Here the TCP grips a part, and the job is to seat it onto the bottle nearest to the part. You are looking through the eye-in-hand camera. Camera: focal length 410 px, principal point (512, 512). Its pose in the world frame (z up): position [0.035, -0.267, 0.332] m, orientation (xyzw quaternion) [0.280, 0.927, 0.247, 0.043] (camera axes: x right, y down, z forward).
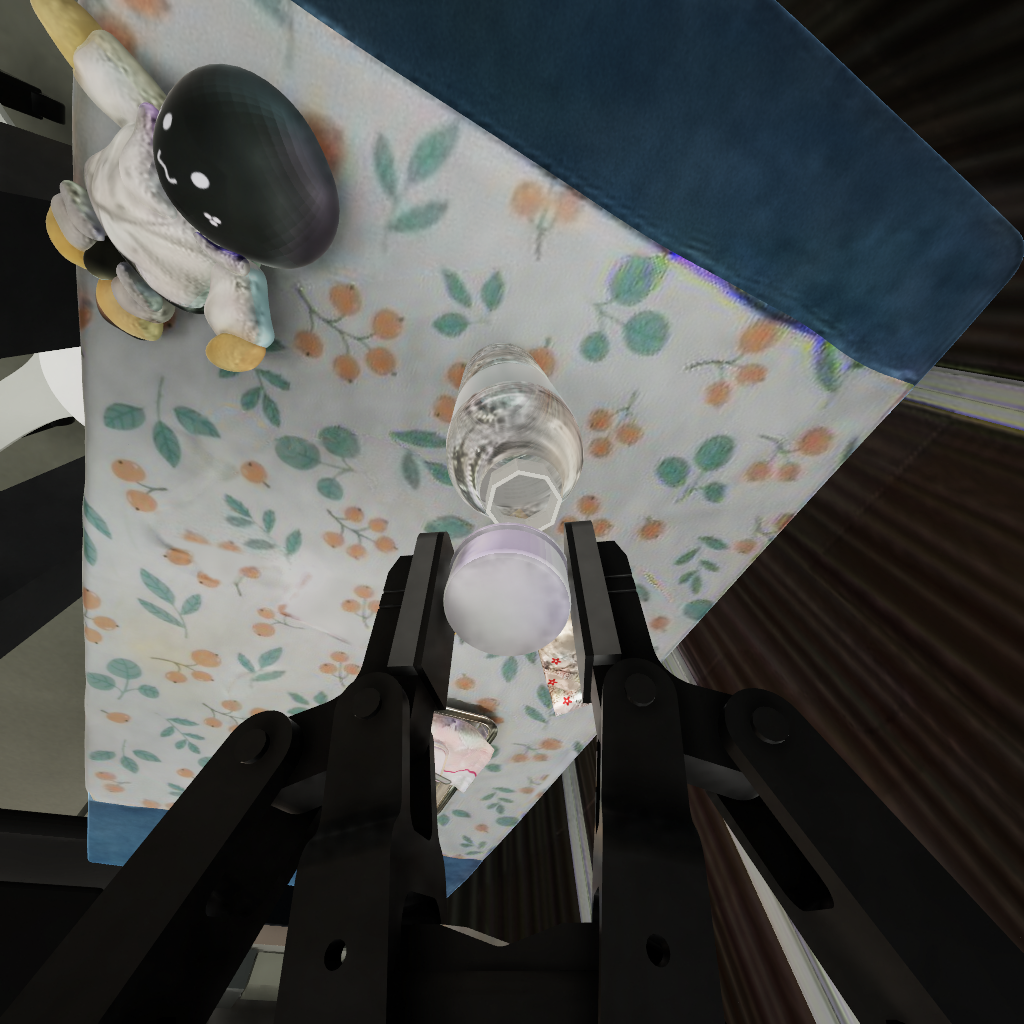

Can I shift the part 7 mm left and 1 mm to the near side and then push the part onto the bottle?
Not yet. That move goes the wrong way. Tilt the part's rear end 4° right and 6° to the far side, pivoting on its leading end. Shift the part 7 mm right and 1 mm to the near side. Then guide it straight on.
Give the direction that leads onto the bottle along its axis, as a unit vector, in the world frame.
[0.00, 0.00, -1.00]
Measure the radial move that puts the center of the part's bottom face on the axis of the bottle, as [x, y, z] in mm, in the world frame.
[-6.8, 1.8, 0.0]
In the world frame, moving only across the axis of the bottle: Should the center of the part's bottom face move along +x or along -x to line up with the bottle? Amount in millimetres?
-x, 7 mm
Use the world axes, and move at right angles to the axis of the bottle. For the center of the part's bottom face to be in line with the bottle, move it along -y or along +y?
+y
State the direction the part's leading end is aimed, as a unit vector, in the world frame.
[-0.02, 0.13, -0.99]
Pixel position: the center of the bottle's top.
(524, 505)
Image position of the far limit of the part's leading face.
(515, 624)
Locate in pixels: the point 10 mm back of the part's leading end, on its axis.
(507, 599)
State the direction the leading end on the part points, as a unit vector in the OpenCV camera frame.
[0.03, -0.40, 0.92]
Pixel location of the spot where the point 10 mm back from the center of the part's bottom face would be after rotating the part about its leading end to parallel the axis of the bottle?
(511, 602)
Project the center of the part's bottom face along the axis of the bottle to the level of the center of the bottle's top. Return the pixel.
(503, 511)
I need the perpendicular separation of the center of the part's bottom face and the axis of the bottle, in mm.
7 mm
